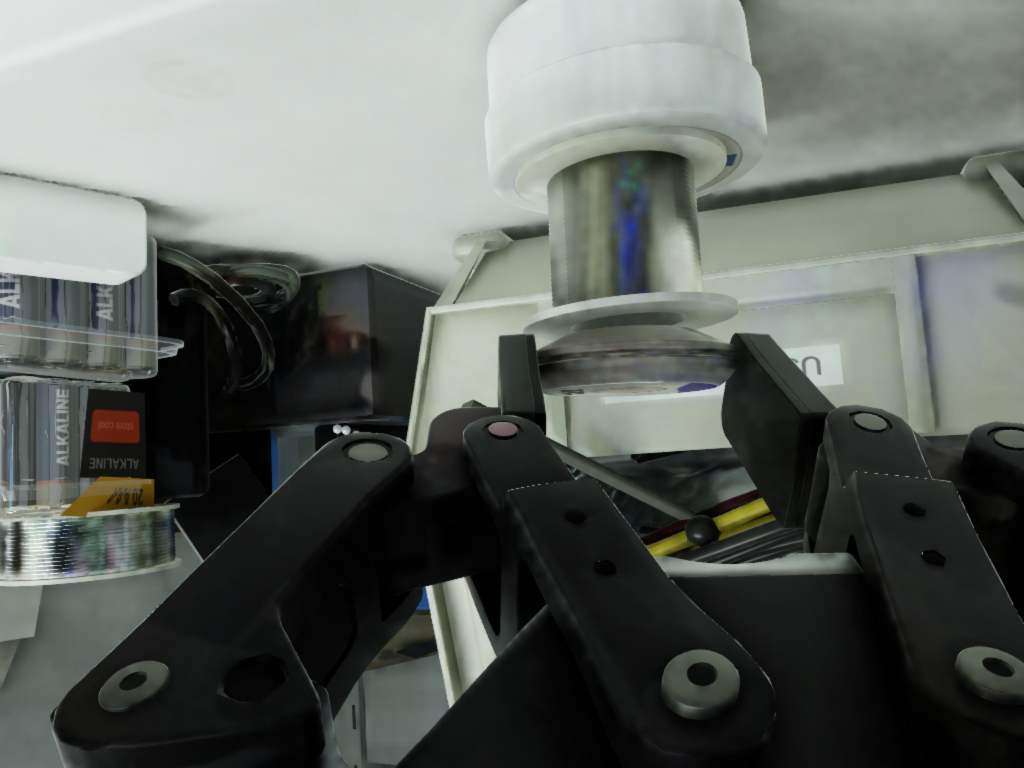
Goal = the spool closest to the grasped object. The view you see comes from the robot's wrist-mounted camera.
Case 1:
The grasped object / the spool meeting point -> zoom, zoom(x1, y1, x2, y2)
zoom(450, 160, 850, 560)
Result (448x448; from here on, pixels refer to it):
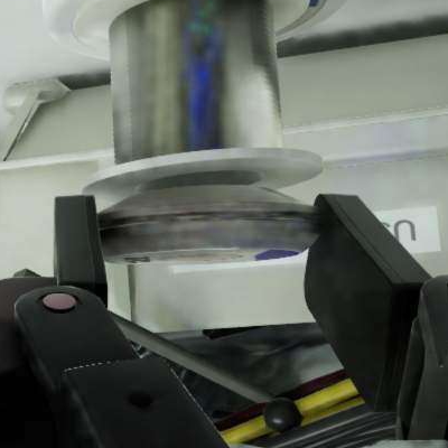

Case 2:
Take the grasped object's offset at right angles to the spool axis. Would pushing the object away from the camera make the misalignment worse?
Yes

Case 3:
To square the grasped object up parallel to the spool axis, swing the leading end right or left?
Left
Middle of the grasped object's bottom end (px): (200, 196)
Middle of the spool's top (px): (198, 184)
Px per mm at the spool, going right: 5.6
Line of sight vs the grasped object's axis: 82°
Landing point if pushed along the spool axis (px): (199, 187)
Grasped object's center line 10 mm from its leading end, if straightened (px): (204, 250)
